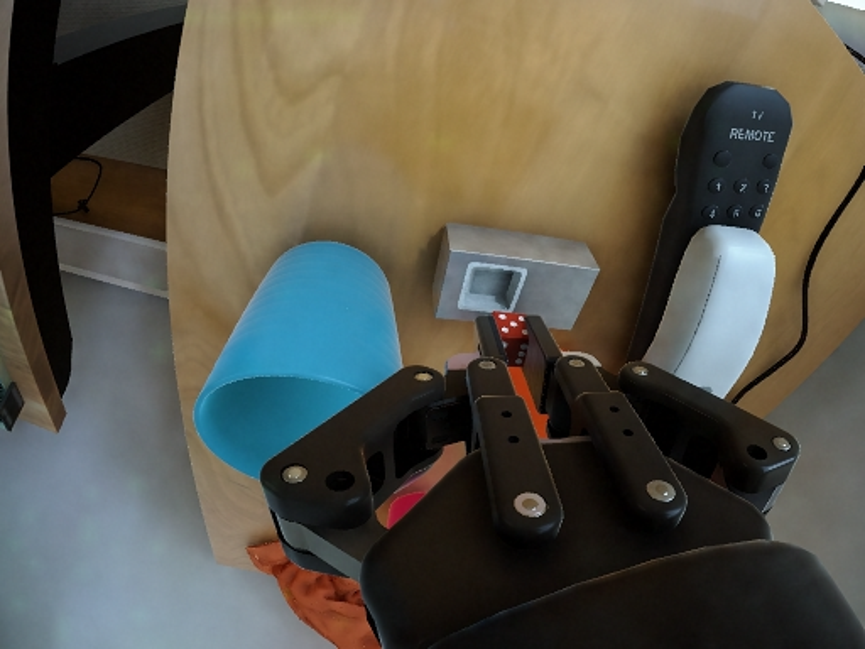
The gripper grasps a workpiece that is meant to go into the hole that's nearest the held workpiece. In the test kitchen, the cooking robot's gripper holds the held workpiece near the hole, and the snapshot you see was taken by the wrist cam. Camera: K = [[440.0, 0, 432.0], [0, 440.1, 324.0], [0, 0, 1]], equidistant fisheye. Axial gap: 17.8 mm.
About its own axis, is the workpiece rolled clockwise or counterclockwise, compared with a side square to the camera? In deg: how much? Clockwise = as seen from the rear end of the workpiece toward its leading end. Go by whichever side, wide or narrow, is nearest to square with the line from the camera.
Clockwise, 22°
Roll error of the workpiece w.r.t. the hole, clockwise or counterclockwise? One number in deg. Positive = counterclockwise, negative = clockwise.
2
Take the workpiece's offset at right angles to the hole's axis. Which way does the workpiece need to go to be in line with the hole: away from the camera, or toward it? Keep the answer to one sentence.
It needs to go toward the camera.
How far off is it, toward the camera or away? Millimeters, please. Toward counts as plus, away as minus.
-5.5 mm
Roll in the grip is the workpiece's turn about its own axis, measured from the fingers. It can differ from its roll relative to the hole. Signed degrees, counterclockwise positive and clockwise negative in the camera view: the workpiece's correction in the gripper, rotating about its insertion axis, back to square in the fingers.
7°
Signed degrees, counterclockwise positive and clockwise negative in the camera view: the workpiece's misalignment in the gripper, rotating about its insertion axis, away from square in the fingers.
-7°
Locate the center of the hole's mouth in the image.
(491, 289)
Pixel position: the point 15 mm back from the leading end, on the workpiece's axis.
(511, 352)
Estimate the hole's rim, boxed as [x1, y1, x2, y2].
[461, 265, 523, 310]
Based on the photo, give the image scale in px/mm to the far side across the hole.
1.8
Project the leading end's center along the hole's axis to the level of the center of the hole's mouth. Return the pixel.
(499, 297)
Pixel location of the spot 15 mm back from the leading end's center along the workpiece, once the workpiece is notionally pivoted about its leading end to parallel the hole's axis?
(513, 354)
